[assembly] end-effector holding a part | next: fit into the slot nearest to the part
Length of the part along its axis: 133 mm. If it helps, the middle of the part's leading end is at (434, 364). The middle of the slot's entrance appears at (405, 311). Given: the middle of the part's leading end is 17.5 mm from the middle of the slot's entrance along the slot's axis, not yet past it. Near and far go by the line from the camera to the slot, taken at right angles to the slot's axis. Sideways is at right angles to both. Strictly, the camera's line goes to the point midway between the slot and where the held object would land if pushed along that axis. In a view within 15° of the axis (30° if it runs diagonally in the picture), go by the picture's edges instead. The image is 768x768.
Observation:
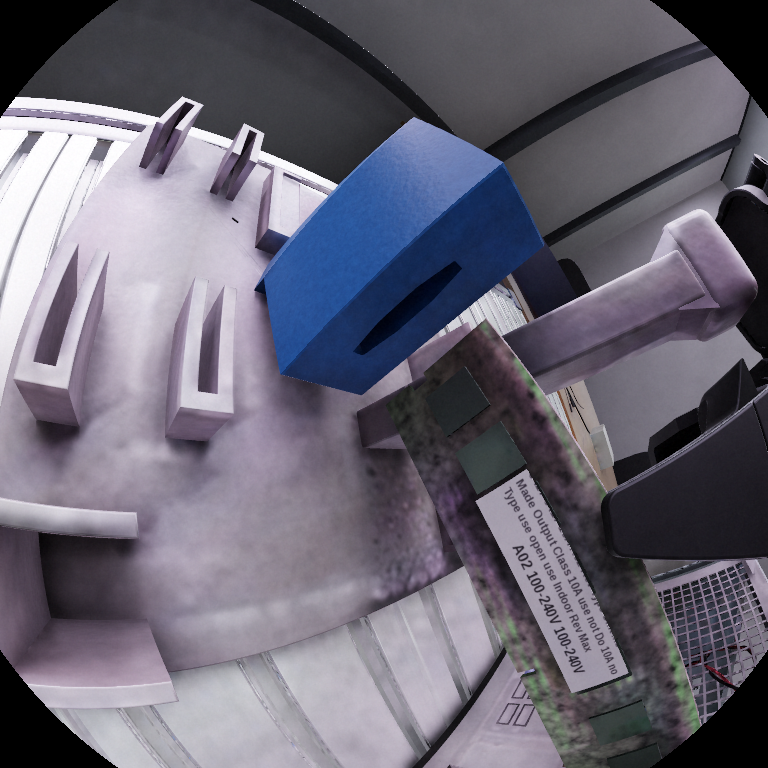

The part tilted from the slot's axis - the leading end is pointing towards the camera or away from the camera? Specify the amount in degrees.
0.5° away
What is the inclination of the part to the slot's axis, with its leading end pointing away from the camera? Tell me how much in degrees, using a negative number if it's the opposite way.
0.5
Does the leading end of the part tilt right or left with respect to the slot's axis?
Left
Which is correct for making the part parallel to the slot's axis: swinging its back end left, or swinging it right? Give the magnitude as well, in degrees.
3.1° left
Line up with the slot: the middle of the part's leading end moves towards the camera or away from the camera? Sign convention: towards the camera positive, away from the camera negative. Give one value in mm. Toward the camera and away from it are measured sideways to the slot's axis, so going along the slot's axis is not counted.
0.3
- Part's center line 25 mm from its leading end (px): (491, 459)
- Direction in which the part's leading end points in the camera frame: [-0.38, -0.77, 0.51]
